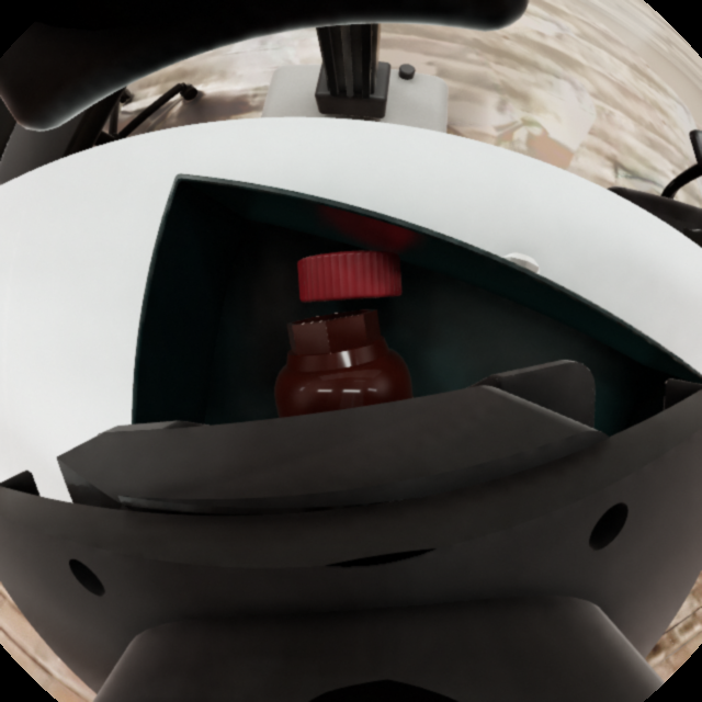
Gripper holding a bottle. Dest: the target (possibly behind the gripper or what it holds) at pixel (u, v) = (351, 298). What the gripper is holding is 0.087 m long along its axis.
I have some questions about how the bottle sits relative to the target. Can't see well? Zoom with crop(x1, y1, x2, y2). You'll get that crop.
crop(190, 220, 440, 470)
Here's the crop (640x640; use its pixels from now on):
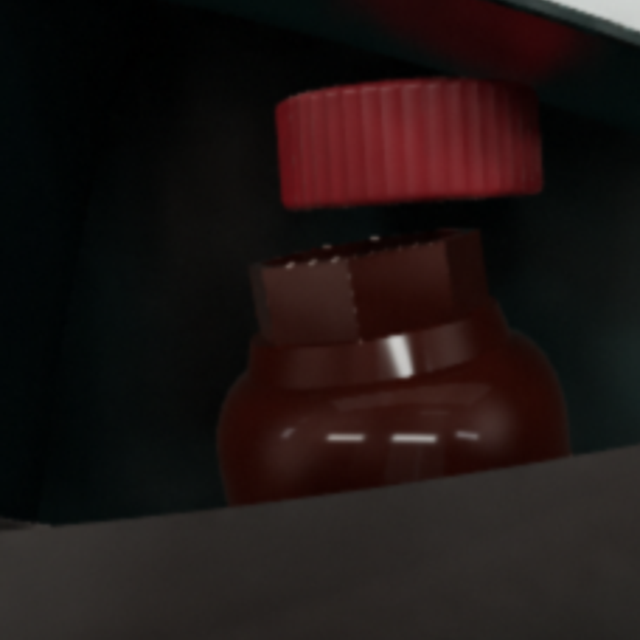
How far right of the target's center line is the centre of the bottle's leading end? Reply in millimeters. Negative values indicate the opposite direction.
-6.9
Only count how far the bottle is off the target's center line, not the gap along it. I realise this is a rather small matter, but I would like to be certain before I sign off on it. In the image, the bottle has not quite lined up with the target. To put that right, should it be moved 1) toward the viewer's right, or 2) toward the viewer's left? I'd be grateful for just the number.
1
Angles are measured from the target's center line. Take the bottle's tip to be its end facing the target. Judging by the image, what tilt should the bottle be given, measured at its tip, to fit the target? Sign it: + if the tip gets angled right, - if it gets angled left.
5°
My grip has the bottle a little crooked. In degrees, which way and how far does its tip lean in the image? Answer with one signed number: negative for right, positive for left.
5°
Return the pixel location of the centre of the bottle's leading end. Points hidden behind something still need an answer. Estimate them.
(361, 246)
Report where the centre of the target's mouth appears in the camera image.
(413, 200)
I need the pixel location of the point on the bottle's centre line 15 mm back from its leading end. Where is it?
(380, 364)
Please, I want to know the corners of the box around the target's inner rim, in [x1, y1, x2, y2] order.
[299, 194, 527, 209]
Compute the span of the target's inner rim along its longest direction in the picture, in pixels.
229
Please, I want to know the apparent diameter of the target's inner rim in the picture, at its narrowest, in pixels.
4
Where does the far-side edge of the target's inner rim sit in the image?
(409, 199)
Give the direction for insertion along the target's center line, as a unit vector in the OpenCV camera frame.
[-0.06, -0.98, -0.18]
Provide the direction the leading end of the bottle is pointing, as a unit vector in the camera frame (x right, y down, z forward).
[-0.15, -0.97, -0.18]
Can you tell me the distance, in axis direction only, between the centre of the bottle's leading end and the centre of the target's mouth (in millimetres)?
5.0
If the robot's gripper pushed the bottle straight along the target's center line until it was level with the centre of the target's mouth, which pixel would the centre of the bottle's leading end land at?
(358, 205)
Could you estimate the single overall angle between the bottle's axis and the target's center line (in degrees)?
5
